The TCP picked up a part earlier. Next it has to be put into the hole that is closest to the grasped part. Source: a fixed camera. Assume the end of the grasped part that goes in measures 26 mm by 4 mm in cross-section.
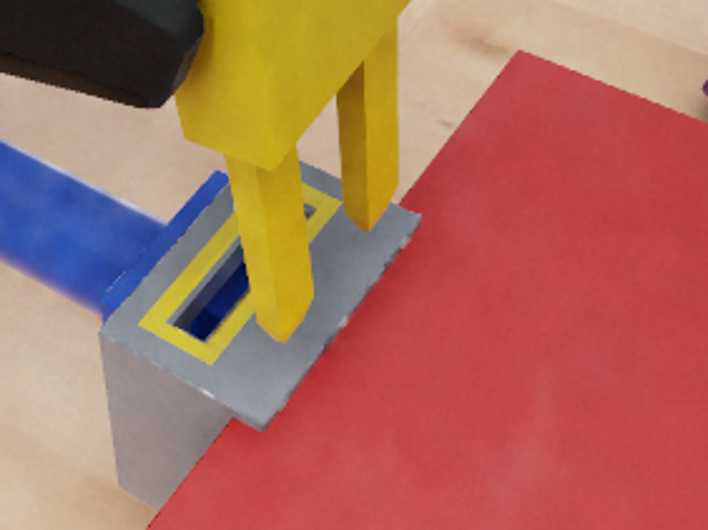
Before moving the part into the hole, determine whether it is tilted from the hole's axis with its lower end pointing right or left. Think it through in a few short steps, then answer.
Lower end at (331, 273)
30 mm back along its center line: (313, 81)
If it were straight, that would be at (367, 77)
The difference has a component of 52.4 px left
At about 10.16 px/mm, that's 52.4 / 10.16 = 5.2 mm
Its tail end leans asin(5.2 / 30) = 10° that way, so its lower end points right
So: Right
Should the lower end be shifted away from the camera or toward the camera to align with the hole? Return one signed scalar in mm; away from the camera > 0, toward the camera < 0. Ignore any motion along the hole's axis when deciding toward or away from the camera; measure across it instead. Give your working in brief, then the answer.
Lower end at (331, 273), hole at (243, 261)
Gap along the axis ≈ 10.8 mm
Pushed straight in, it lands at (321, 325)
Its miss has a component of 55.6 px toward the camera
Scale that way ≈ 5.82 px/mm
Offset = 55.6 / 5.82 = 9.6 mm
So: 9.6
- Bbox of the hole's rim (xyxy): [165, 188, 316, 342]
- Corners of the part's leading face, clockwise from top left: (374, 201), (391, 208), (285, 348), (268, 340)
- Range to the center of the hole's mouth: 14.8 cm
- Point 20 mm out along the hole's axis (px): (250, 154)
